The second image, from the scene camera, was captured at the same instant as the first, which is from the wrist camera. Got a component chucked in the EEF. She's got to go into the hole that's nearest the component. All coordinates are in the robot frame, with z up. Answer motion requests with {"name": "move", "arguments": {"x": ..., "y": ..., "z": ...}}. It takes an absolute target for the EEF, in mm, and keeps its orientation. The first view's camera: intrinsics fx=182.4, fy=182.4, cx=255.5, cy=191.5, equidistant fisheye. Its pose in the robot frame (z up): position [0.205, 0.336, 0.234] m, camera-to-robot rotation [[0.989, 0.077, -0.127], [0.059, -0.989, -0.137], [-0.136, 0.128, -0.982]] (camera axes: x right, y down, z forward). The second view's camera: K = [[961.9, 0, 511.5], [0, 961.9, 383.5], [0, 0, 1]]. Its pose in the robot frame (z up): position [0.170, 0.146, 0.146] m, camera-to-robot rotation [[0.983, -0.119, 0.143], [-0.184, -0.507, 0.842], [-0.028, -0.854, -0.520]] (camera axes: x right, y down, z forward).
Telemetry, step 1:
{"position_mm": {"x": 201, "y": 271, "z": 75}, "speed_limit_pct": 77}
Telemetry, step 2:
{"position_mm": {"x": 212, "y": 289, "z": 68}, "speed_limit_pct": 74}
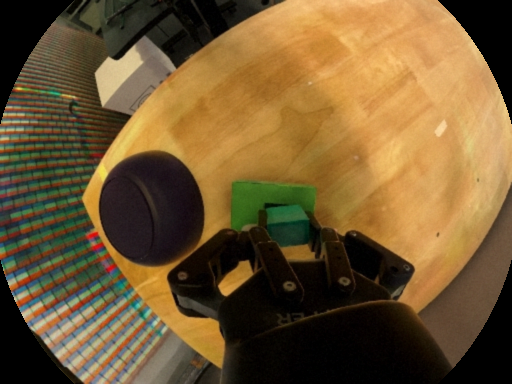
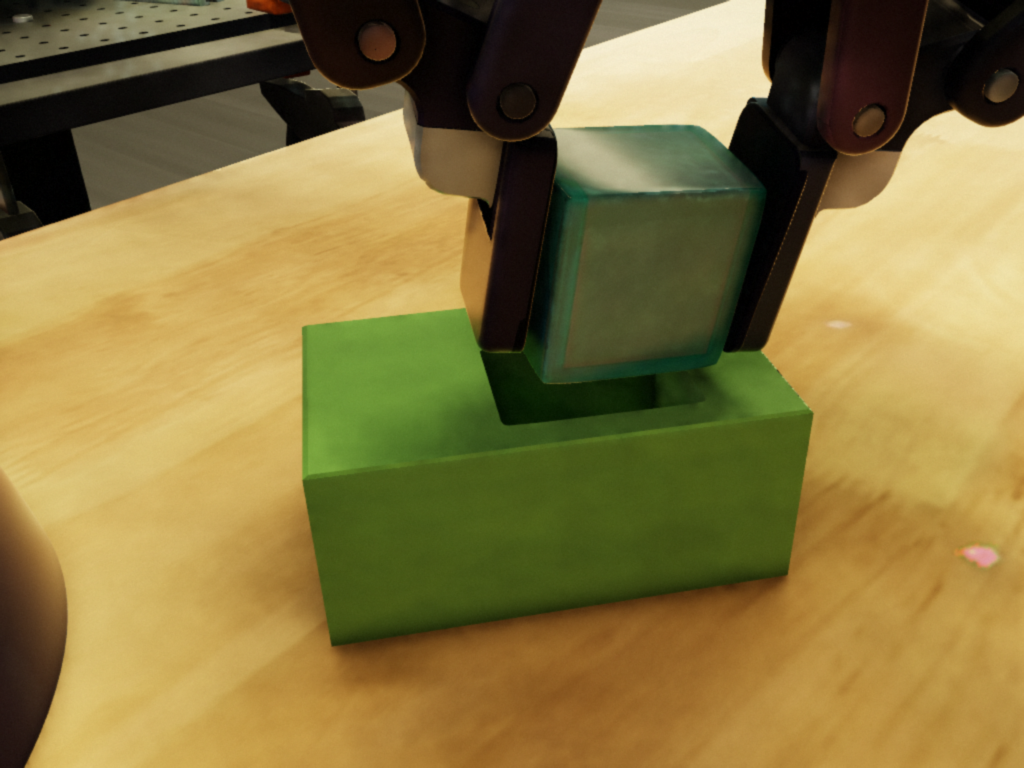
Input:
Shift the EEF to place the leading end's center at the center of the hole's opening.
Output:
{"name": "move", "arguments": {"x": 209, "y": 288, "z": 61}}

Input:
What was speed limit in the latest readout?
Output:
74%

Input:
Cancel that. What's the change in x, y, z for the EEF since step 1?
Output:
{"x": 11, "y": 18, "z": -7}
